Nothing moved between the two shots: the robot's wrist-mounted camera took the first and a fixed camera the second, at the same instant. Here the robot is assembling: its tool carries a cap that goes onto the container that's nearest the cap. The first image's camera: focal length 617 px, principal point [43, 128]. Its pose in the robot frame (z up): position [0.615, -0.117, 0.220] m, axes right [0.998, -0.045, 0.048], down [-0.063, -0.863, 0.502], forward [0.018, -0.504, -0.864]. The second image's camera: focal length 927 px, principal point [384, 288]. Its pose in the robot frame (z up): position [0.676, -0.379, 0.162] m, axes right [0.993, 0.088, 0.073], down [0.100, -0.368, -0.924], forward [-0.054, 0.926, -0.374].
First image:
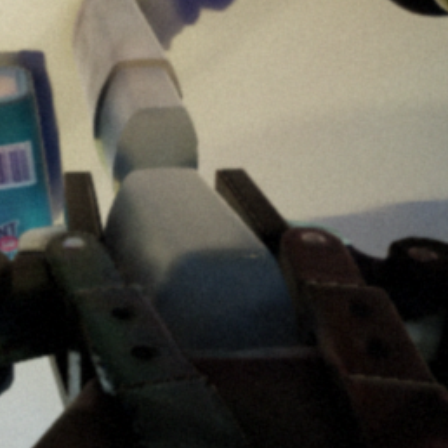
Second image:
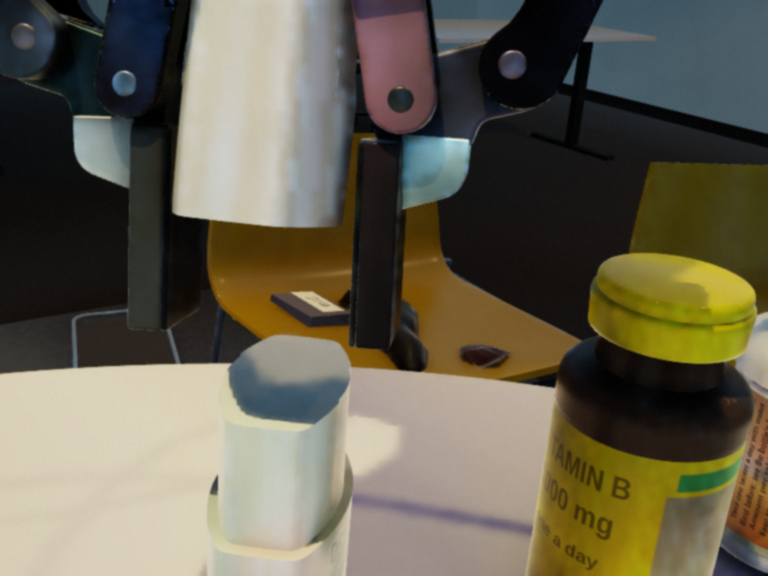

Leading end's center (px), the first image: [160, 257]
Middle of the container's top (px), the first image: [155, 168]
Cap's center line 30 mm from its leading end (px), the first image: [196, 327]
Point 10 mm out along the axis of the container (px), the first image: [163, 189]
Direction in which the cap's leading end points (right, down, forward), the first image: [-0.05, -0.25, 0.97]
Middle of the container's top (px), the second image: [288, 376]
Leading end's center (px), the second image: [260, 217]
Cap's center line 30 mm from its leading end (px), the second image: [276, 50]
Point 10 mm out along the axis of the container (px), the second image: [289, 331]
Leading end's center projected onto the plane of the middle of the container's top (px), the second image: [256, 380]
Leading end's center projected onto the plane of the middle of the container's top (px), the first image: [135, 178]

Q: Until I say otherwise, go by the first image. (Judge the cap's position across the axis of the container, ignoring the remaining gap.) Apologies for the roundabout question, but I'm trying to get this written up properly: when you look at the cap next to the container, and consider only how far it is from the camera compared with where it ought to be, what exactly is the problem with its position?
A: It's too far from the camera

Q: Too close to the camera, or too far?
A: Too far.

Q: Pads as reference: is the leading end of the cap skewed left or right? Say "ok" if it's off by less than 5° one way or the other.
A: ok

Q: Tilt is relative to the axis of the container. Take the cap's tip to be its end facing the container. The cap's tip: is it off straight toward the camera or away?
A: Away, by 15°.

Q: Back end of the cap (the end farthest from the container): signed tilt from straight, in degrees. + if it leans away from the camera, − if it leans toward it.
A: -15°

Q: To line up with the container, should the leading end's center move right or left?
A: Right

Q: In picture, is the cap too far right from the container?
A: No

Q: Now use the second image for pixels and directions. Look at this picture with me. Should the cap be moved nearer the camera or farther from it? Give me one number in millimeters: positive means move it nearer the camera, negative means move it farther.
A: -1.7 mm

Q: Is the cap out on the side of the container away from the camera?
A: No

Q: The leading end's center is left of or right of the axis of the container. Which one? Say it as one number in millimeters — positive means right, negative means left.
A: -6.1

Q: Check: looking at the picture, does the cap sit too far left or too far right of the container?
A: Too far left
